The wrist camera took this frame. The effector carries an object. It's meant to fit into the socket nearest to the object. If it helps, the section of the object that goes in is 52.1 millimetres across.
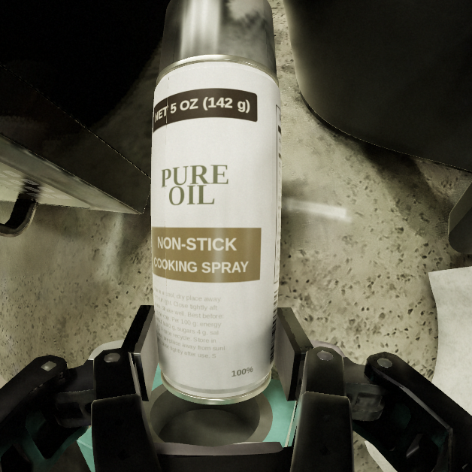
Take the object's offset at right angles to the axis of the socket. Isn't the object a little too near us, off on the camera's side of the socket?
No
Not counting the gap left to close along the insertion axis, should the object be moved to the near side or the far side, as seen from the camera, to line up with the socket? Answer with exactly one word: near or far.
near
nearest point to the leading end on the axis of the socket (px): [203, 378]
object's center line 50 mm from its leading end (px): [215, 266]
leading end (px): [216, 373]
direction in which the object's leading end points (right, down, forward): [-0.01, 0.97, 0.23]
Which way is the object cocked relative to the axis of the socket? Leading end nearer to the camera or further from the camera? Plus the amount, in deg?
nearer, 6°
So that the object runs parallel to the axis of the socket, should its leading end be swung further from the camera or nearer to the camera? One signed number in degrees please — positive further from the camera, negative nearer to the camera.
6
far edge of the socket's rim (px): [204, 379]
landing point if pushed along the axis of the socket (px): [216, 406]
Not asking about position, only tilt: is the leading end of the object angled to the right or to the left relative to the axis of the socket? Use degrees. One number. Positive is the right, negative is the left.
-1
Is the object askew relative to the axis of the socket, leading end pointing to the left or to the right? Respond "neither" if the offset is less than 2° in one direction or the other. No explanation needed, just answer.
neither
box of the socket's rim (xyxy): [150, 379, 260, 453]
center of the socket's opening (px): [204, 411]
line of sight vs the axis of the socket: 47°
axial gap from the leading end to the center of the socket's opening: 20.8 mm
